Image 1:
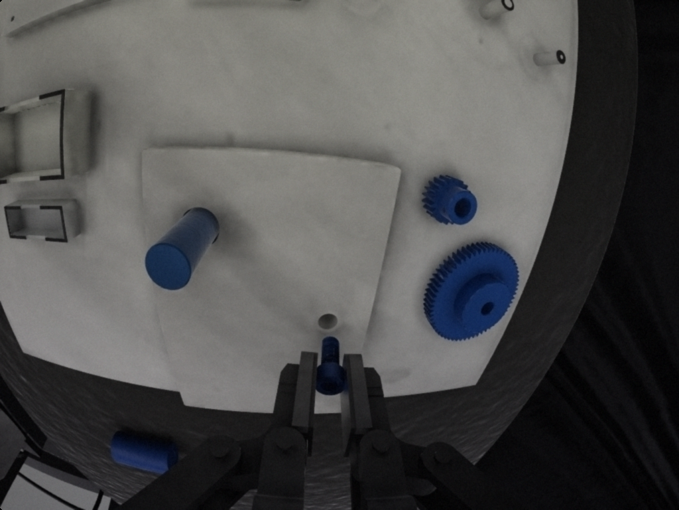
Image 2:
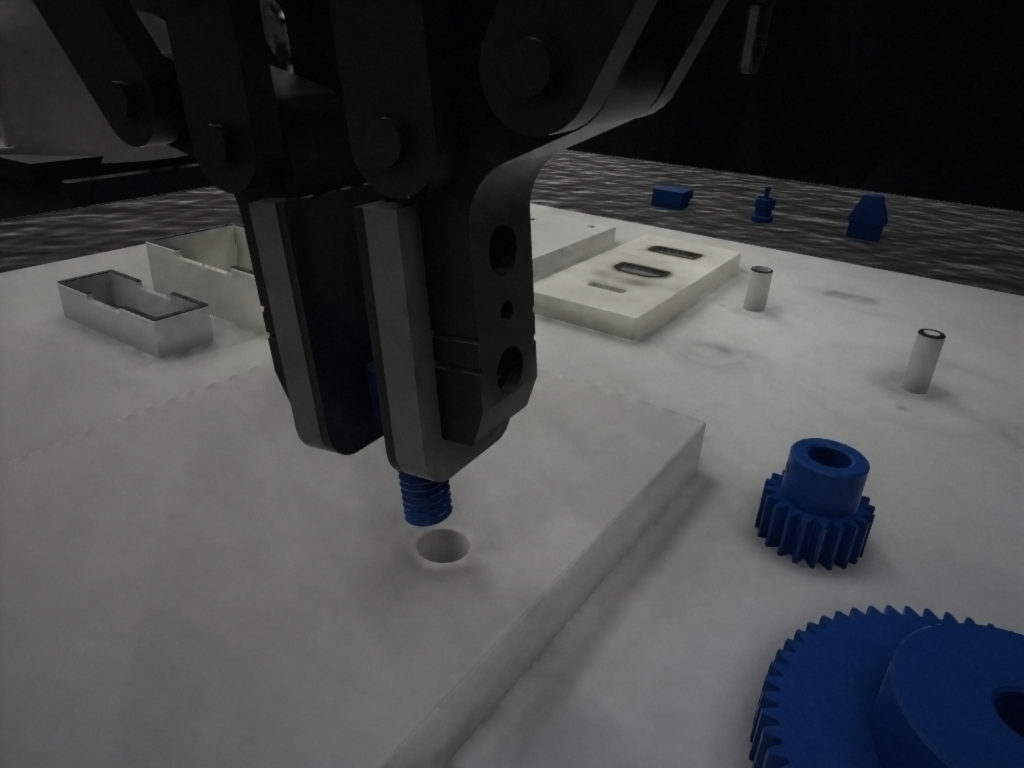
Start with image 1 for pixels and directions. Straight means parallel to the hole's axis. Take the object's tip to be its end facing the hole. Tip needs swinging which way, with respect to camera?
Toward the camera.
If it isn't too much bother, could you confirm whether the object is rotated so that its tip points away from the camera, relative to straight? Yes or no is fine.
Yes
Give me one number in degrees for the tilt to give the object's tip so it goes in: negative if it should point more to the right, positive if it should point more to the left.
+8°
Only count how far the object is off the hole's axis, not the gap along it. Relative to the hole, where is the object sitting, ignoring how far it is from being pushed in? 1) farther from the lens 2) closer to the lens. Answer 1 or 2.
1
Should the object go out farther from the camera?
No
